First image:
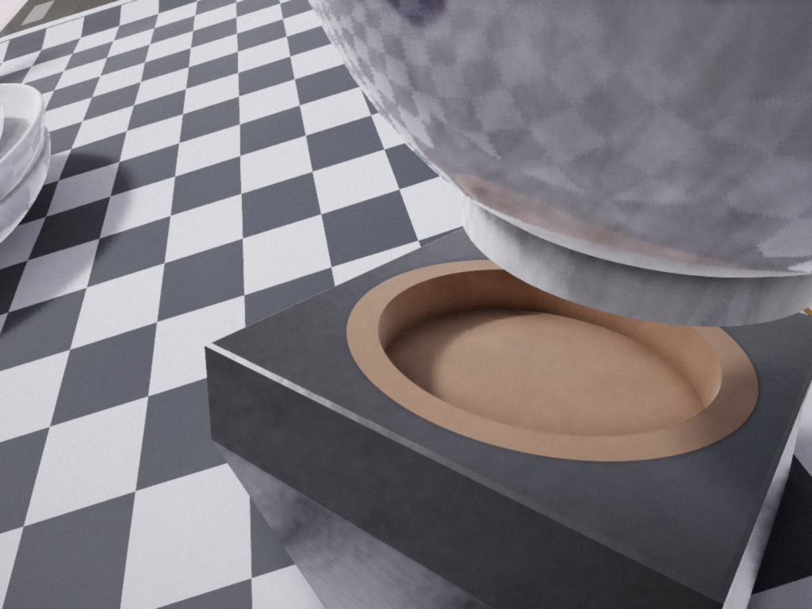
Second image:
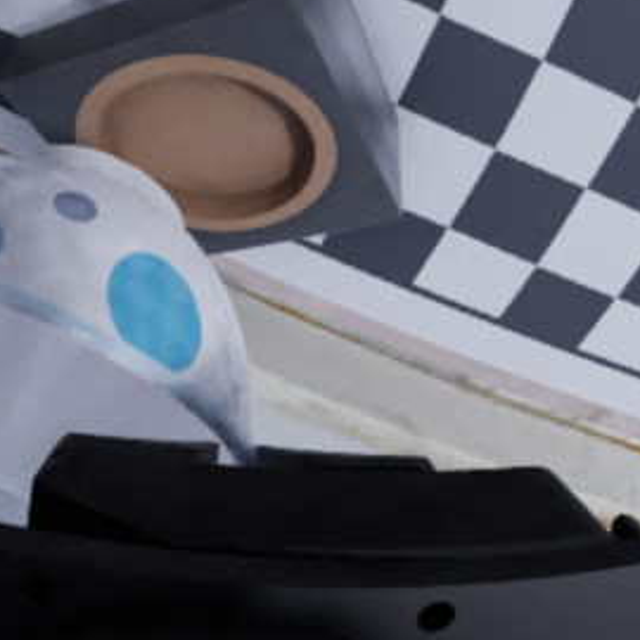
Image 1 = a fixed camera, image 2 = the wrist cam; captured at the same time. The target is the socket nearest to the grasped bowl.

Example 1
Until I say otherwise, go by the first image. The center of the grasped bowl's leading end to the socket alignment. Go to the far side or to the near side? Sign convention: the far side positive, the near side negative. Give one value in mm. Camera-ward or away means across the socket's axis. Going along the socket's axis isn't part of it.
25
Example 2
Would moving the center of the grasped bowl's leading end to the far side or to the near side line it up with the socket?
Far side
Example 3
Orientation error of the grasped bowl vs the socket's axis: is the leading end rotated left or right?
Left
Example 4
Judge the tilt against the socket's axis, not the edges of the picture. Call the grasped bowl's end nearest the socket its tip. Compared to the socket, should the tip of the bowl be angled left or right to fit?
Right.
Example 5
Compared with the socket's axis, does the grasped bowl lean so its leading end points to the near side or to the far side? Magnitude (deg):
Far side, 7°
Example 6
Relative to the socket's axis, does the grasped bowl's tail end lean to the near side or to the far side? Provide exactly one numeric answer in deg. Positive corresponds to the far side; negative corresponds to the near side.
-7
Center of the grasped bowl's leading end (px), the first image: x=634, y=229
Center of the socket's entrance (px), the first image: x=544, y=335
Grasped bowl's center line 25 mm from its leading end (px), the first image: x=680, y=54
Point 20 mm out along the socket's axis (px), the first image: x=559, y=242
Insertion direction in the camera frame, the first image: [-0.06, 0.90, 0.44]
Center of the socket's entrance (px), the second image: x=203, y=154
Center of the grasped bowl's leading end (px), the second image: x=93, y=212
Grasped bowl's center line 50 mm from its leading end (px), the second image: x=19, y=365
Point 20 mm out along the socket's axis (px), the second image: x=194, y=206
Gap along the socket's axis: 32 mm
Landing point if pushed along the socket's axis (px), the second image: x=118, y=126
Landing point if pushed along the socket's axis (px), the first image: x=595, y=412
